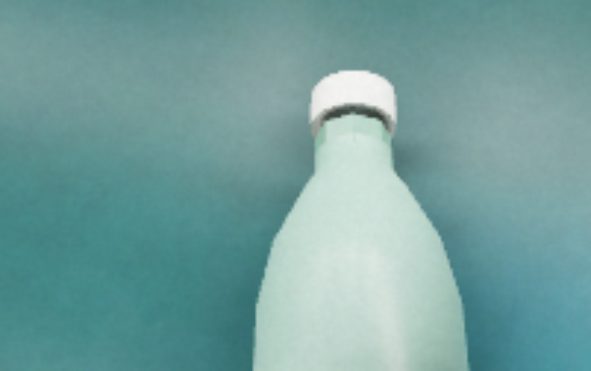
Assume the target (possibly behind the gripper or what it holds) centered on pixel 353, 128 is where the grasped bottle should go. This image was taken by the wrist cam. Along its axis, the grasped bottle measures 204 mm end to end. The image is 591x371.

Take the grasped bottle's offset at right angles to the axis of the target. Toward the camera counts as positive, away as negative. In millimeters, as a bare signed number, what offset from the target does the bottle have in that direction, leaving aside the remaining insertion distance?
15

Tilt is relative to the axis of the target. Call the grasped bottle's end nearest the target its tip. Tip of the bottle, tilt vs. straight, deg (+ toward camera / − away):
-2°

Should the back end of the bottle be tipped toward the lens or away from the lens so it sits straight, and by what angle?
Away from the lens, 2°

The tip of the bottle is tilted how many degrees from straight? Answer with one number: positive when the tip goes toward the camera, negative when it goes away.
-2°
